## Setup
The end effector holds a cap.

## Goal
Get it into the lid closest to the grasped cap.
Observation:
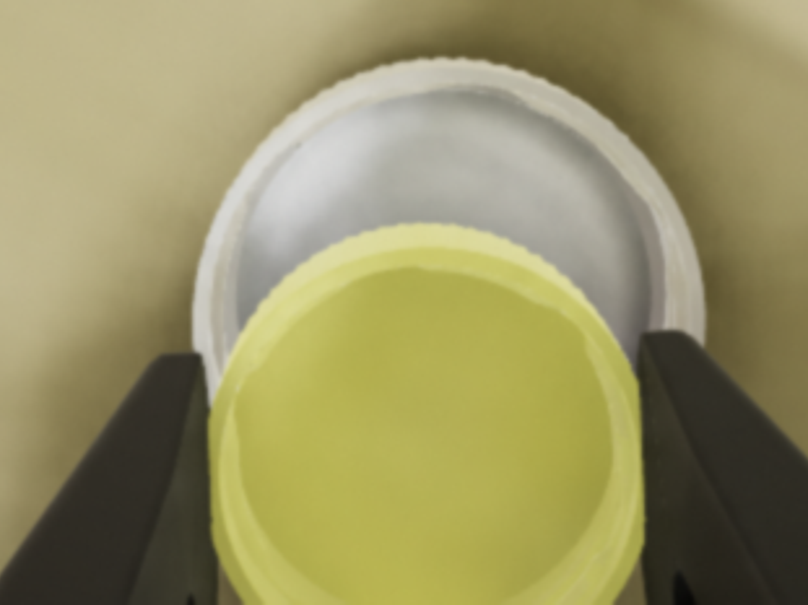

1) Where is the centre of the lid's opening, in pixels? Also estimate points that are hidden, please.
(449, 323)
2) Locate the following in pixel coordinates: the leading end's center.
(424, 424)
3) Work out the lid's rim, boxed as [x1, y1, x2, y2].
[206, 81, 691, 562]
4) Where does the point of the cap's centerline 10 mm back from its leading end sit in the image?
(429, 469)
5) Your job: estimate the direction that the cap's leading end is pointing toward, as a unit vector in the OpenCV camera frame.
[-0.01, -0.03, 1.00]
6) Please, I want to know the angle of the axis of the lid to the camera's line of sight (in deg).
14°
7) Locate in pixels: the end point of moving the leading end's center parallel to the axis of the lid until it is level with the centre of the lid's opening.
(420, 387)
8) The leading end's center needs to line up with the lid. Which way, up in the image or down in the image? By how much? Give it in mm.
Up, 4.9 mm
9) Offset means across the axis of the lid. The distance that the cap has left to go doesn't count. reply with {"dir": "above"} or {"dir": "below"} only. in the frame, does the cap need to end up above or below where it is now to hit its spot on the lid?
{"dir": "above"}
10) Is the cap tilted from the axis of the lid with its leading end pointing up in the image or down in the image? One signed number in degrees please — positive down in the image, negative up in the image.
0
